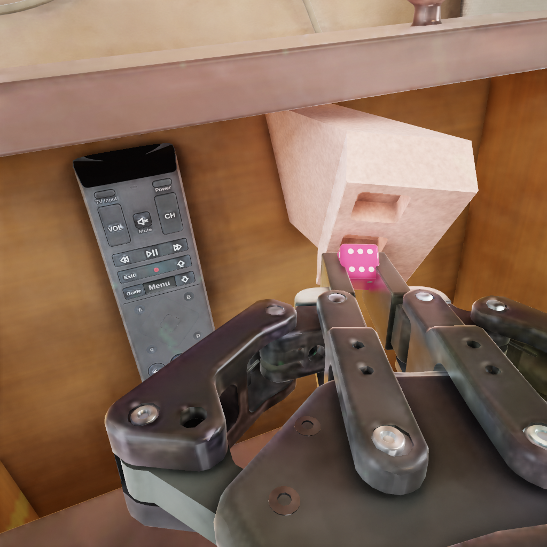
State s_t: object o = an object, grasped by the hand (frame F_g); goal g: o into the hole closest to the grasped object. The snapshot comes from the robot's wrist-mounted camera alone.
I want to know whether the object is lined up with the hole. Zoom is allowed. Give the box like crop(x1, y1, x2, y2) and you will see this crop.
crop(300, 200, 410, 310)
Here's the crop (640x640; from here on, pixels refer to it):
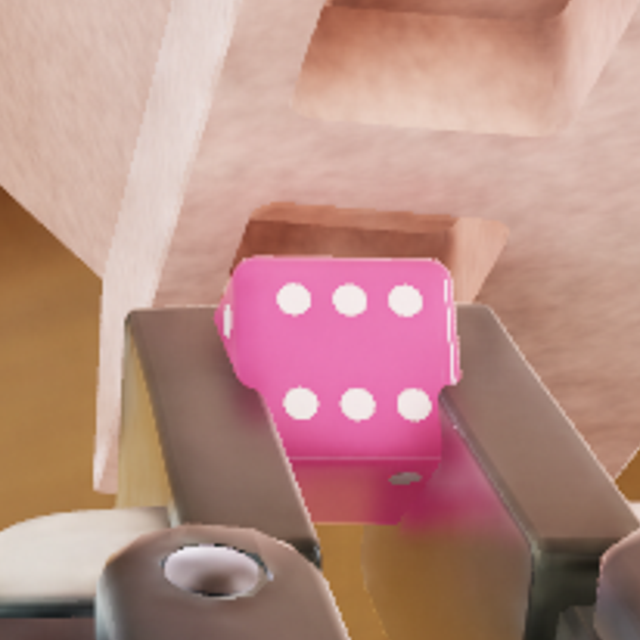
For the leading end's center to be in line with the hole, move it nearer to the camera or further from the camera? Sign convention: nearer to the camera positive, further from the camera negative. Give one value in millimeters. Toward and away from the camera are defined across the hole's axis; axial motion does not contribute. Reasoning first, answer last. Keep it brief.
Leading end at (321, 293), hole at (358, 272)
Gap along the axis ≈ 5.8 mm
Pushed straight in, it lands at (321, 216)
Its miss has a component of 56.1 px nearer to the camera
Scale that way ≈ 7.11 px/mm
Offset = 56.1 / 7.11 = 7.9 mm
=> -7.9
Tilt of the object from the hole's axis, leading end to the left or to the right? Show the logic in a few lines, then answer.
Leading end at (321, 293)
10 mm back along its center line: (332, 435)
If it were straight, that would be at (320, 431)
The difference has a component of 11.3 px to the right
At about 15.87 px/mm, that's 11.3 / 15.87 = 0.7 mm
Its back end leans asin(0.7 / 10) = 4° that way, so its leading end points to the left
=> left
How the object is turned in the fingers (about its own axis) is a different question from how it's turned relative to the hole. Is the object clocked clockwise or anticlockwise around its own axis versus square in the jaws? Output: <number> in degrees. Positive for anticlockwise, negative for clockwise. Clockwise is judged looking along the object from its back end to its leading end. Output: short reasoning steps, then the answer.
Across its leading end, its midline runs from (215, 292) to (426, 294)
Square in the fingers, that would run from (214, 293) to (427, 293)
So it's rolled about 2° clockwise
=> -2
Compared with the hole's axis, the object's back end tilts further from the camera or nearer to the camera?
further
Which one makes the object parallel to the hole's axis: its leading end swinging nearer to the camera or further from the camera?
further
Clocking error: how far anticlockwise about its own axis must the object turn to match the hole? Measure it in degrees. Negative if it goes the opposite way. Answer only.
1
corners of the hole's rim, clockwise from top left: (254, 199), (517, 221), (452, 337), (213, 317)
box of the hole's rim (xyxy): [213, 199, 517, 337]
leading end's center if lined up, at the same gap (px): (358, 346)
